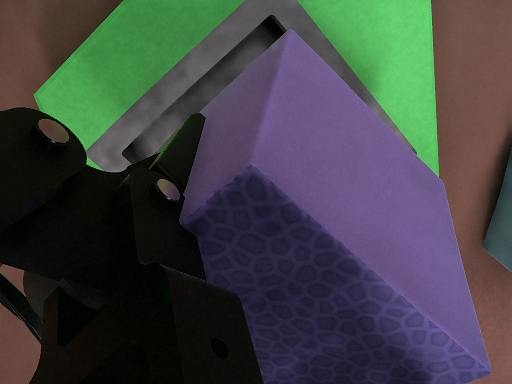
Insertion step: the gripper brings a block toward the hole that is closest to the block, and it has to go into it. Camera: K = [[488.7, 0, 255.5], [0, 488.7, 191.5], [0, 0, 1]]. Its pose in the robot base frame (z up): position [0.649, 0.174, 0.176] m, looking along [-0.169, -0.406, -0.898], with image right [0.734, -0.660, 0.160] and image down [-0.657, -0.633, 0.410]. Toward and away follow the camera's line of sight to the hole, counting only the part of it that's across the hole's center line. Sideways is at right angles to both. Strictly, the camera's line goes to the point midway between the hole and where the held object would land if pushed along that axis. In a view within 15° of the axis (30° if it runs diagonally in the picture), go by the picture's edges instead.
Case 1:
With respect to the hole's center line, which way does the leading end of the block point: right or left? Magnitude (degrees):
Right, 21°
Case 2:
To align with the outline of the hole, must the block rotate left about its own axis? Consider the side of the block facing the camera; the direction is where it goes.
No
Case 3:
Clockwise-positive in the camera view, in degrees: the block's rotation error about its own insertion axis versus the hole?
-6°
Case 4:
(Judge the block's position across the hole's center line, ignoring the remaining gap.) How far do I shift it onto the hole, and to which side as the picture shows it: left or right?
4.6 mm to the left
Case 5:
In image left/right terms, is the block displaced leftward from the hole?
No
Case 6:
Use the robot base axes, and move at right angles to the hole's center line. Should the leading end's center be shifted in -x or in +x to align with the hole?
-x
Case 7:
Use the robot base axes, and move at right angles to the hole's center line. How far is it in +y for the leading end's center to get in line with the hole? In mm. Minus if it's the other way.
1.0
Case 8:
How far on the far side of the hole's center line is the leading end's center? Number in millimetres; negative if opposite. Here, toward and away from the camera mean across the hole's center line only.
-0.2
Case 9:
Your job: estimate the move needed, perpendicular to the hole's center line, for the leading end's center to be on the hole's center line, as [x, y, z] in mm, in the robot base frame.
[-4.6, 1.0, 0.0]
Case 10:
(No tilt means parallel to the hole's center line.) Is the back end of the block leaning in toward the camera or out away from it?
away
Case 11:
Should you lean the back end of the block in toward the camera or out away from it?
toward
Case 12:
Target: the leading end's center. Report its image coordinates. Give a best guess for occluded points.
[288, 173]
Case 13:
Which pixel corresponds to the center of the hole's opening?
[260, 153]
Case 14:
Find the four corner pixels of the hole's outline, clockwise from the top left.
[119, 153], [268, 8], [389, 154], [254, 269]
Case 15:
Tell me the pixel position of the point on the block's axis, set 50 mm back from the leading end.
[265, 310]
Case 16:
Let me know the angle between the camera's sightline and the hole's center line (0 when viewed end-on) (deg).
22°
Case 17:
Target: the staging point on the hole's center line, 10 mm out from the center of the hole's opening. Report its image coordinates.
[266, 164]
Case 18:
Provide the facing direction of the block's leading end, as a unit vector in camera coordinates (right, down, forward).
[0.15, -0.59, 0.79]
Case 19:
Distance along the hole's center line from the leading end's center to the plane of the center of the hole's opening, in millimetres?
23.6 mm
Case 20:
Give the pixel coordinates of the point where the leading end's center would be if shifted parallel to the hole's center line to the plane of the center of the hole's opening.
[272, 146]
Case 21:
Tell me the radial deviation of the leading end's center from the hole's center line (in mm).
4.7 mm
